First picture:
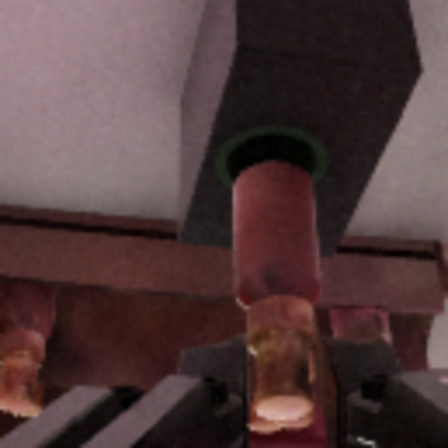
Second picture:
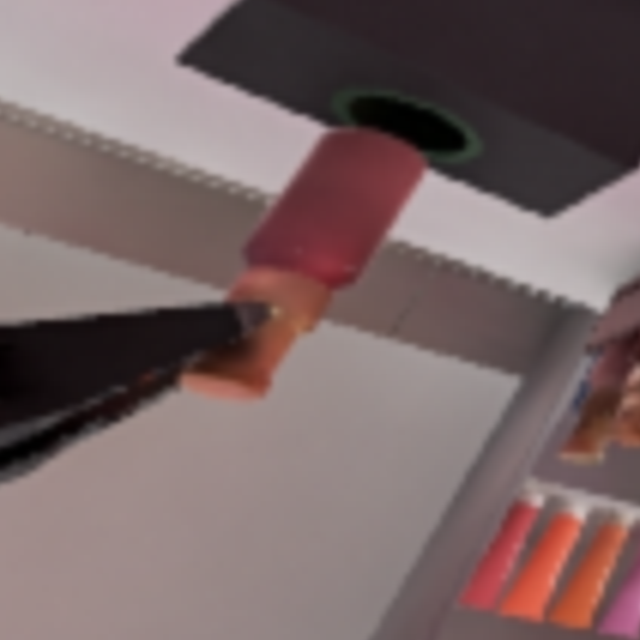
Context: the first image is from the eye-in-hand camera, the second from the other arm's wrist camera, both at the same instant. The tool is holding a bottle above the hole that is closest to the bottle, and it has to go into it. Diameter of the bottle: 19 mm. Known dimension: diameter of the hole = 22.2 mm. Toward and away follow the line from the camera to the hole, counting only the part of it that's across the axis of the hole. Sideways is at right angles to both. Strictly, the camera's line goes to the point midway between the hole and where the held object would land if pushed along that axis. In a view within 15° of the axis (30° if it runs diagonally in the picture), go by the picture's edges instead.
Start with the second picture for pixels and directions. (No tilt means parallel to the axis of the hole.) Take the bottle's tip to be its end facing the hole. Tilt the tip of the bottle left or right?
Right

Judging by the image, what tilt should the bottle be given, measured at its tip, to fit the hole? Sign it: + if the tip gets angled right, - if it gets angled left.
3°
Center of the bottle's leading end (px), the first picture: (272, 182)
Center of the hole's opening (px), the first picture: (271, 163)
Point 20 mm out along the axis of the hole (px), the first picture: (275, 231)
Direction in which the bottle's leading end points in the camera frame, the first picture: [-0.04, -0.78, 0.62]
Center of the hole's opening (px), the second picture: (408, 126)
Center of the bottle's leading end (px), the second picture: (378, 147)
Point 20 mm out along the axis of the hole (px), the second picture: (354, 197)
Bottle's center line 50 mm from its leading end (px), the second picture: (240, 352)
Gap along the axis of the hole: 7 mm
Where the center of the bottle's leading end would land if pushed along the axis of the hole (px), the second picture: (397, 122)
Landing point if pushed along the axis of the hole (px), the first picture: (271, 158)
